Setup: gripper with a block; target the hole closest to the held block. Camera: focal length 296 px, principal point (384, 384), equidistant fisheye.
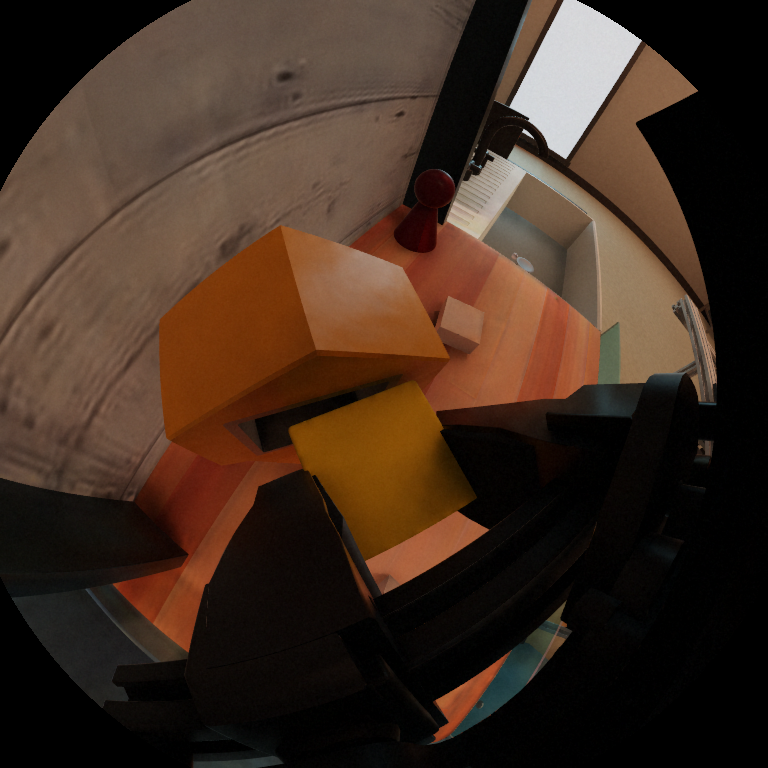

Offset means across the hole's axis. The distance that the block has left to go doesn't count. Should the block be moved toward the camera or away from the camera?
away from the camera
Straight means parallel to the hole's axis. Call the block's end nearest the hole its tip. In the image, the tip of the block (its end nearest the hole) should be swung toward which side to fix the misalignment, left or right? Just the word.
right
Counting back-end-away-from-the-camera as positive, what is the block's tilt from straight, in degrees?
-6.2 degrees
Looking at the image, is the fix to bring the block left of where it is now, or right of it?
The fix is to bring it left.
